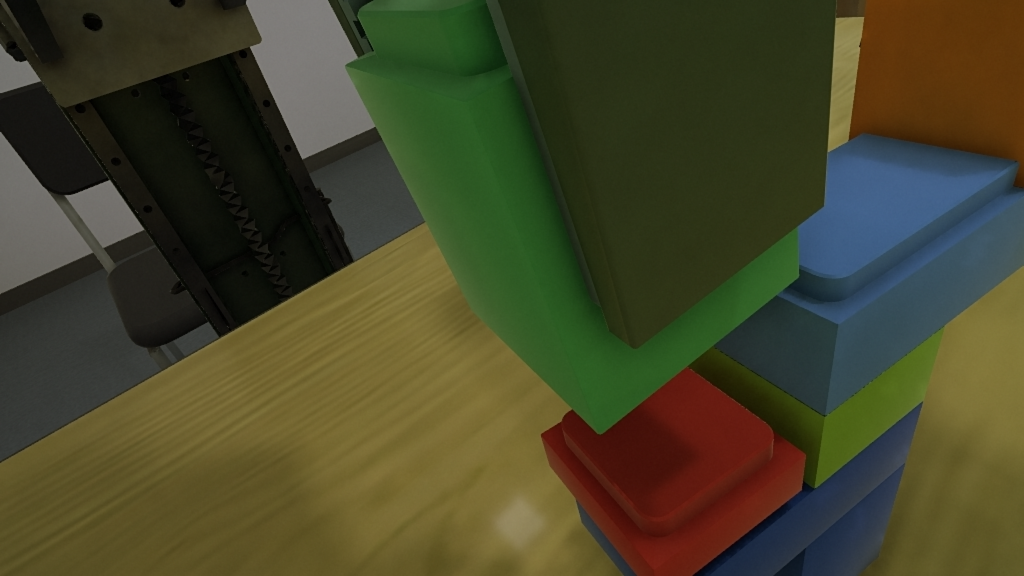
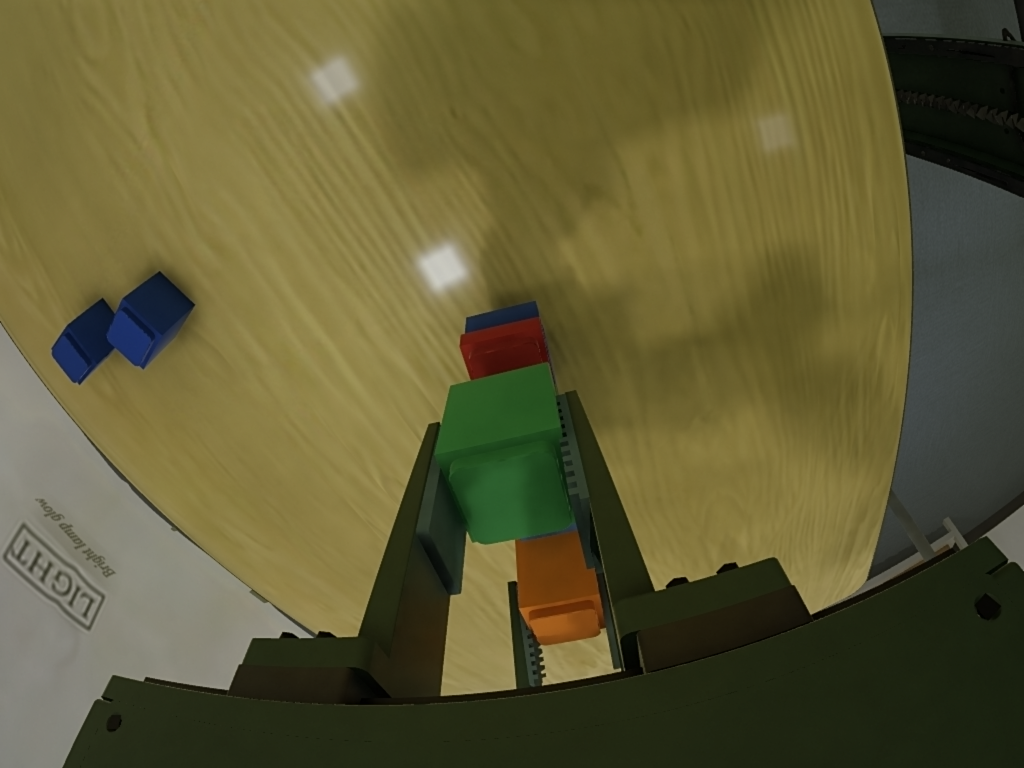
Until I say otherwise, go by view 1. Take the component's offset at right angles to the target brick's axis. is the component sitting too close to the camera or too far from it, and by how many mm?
too close to the camera, 2.4 mm
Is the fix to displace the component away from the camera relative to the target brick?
Yes
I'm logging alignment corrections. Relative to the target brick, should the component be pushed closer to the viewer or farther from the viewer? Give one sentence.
It should be pushed farther from the viewer.
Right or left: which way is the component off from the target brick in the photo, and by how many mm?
Left, 4.2 mm
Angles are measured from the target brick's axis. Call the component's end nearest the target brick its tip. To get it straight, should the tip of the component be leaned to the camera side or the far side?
Lean it 4° to the camera side.
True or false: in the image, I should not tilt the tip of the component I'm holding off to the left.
False
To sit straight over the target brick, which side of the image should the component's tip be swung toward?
Left
